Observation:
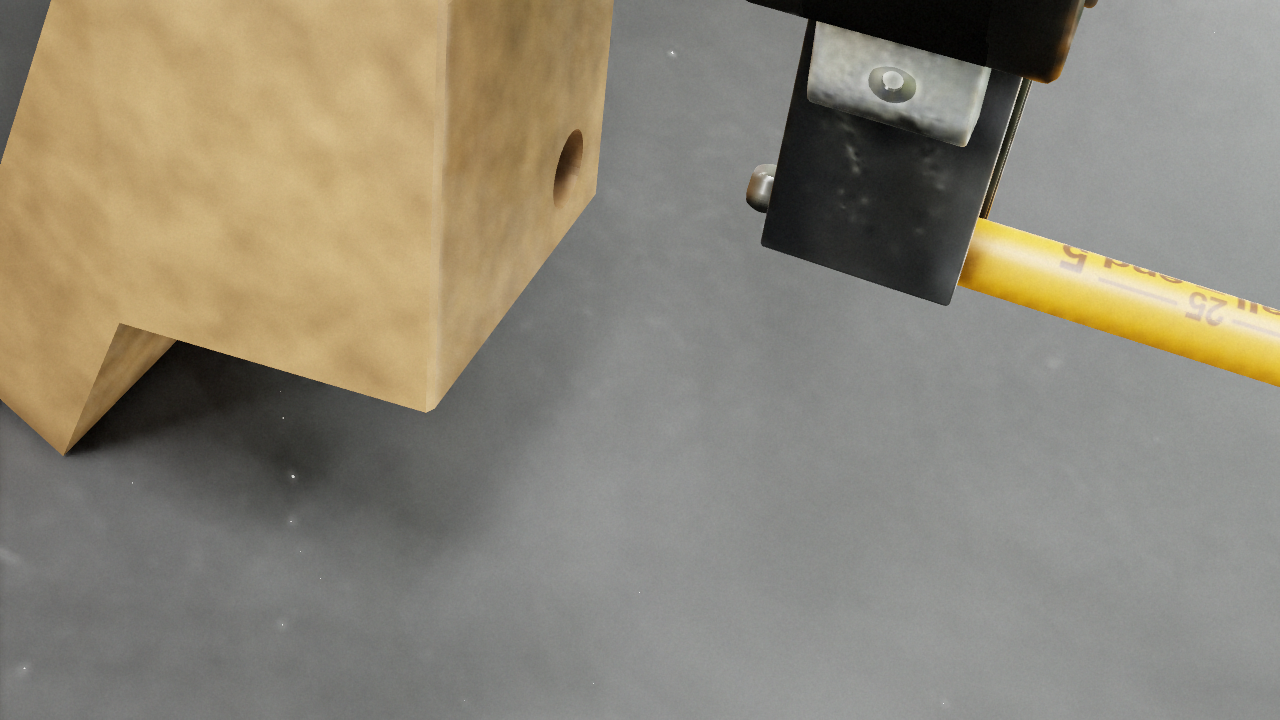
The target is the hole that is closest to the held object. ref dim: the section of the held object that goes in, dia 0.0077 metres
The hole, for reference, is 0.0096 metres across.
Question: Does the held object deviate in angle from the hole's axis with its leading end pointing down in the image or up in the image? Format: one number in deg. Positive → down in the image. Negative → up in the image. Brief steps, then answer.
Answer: Leading end at [751, 183]
50 mm back along its center line: [1195, 321]
If it were straight, that would be at [1204, 297]
The difference has a component of 25.6 px down in the image
At about 9.5 px/mm, that's 25.6 / 9.5 = 2.7 mm
Its rear end leans asin(2.7 / 50) = 3° that way, so its leading end points up in the image
Answer: -3
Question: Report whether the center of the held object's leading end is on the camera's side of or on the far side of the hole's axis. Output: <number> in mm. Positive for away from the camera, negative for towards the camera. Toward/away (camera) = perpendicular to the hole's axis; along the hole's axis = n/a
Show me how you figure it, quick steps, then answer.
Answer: Leading end at [751, 183], hole at [568, 169]
Gap along the axis ≈ 21.4 mm
Pushed straight in, it lands at [571, 138]
Its miss has a component of 4.2 px towards the camera
Scale that way ≈ 2.4 px/mm
Offset = 4.2 / 2.4 = 1.8 mm
Answer: -1.8
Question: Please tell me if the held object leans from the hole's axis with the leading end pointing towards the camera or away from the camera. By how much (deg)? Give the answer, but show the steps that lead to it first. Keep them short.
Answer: Leading end at [751, 183]
50 mm back along its center line: [1195, 321]
If it were straight, that would be at [1204, 297]
The difference has a component of 1.3 px away from the camera
At about 0.91 px/mm, that's 1.3 / 0.91 = 1.4 mm
Its rear end leans asin(1.4 / 50) = 2° that way, so its leading end points towards the camera
Answer: towards, 2°
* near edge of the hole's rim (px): [556, 167]
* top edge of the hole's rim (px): [578, 128]
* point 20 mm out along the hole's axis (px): [733, 211]
